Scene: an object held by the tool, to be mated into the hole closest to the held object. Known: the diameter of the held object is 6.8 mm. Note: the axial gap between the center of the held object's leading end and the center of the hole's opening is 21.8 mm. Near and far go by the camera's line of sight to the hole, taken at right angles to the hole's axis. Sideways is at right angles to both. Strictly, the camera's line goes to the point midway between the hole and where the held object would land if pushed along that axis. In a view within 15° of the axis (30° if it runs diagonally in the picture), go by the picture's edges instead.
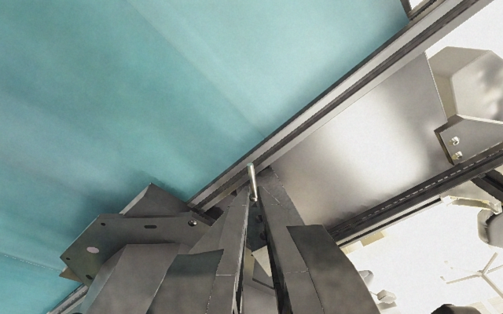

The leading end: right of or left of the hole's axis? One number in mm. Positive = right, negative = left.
+4
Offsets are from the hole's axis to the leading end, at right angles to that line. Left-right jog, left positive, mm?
4 mm
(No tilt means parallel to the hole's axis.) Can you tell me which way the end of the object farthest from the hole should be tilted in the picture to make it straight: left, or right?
Left
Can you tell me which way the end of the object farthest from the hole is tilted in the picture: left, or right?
Right
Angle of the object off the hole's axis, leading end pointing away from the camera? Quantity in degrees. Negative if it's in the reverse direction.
-3
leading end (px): [254, 198]
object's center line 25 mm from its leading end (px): [248, 168]
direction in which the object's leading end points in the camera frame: [0.14, 0.89, 0.44]
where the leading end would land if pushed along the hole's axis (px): [264, 217]
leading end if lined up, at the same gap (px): [248, 201]
